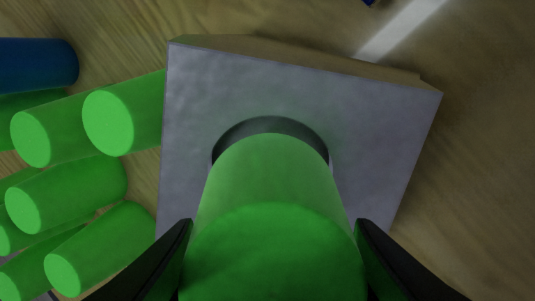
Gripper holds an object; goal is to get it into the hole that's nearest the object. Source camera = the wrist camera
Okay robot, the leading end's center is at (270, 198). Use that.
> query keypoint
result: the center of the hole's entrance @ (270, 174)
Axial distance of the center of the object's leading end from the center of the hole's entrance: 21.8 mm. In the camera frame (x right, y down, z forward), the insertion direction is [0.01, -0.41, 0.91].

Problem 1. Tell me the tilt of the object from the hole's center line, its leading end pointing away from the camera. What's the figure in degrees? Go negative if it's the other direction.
+17

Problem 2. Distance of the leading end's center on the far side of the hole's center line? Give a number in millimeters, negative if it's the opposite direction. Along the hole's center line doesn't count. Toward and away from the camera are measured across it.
+1

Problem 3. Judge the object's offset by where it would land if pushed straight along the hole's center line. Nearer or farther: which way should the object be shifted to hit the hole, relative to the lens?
Nearer
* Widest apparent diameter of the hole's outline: 125 px
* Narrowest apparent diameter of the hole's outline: 110 px
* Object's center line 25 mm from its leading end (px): (270, 215)
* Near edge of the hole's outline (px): (270, 115)
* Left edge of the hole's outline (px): (207, 174)
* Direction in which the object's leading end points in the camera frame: [0.00, -0.12, 0.99]
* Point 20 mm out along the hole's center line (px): (269, 195)
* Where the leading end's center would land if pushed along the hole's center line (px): (270, 176)
